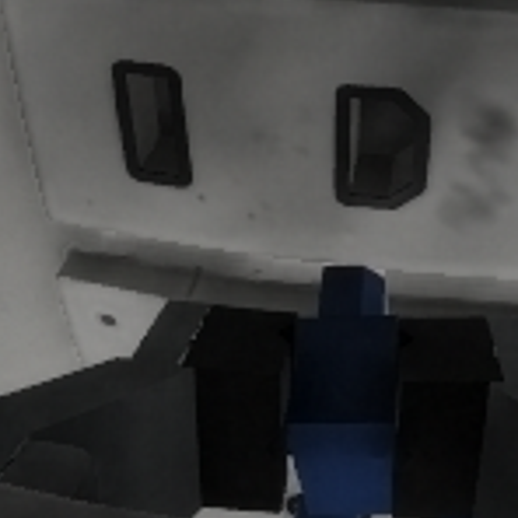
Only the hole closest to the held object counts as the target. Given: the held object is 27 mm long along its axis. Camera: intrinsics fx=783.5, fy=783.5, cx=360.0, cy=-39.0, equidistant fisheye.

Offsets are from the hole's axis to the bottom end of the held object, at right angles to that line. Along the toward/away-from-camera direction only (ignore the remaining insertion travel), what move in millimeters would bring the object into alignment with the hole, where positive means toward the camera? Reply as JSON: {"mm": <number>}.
{"mm": 11.6}
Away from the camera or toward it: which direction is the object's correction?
Toward the camera.
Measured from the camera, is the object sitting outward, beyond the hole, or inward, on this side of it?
Outward
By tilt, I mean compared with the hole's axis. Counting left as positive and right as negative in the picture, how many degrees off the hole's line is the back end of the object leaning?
-5°
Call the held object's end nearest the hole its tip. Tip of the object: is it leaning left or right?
Left.
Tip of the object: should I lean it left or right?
Right.
